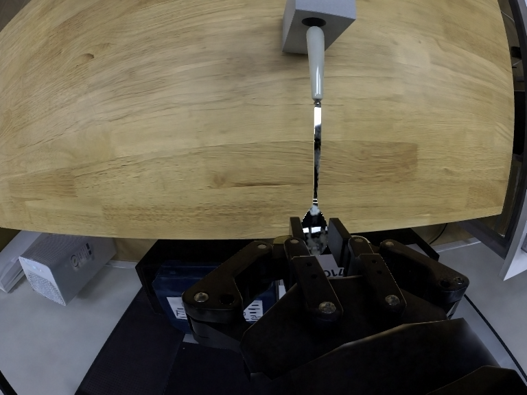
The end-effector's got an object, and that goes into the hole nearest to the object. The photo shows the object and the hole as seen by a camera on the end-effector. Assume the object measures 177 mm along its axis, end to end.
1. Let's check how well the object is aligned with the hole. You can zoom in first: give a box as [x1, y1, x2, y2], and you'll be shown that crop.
[270, 0, 370, 100]
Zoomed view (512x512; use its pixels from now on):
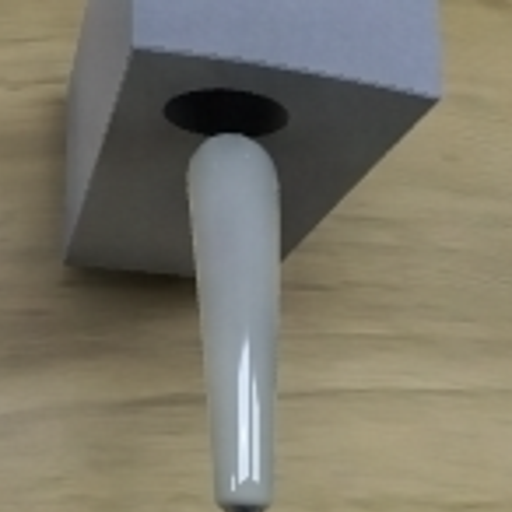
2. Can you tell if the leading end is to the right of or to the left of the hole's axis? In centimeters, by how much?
0.06 cm right
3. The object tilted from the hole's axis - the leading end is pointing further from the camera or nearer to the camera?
further
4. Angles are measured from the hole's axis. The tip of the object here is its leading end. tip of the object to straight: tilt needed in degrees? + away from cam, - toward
-6°
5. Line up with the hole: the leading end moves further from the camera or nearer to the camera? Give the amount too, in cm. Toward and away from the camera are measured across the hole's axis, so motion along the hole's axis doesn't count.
0.17 cm nearer
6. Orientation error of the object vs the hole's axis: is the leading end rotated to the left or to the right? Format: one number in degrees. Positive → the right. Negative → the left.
-3
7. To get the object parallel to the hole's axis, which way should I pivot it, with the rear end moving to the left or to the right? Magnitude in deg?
3° left
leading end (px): [230, 138]
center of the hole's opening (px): [226, 114]
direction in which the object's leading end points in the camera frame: [0.01, -0.98, -0.22]
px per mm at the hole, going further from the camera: 2.7
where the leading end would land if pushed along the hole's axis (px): [230, 119]
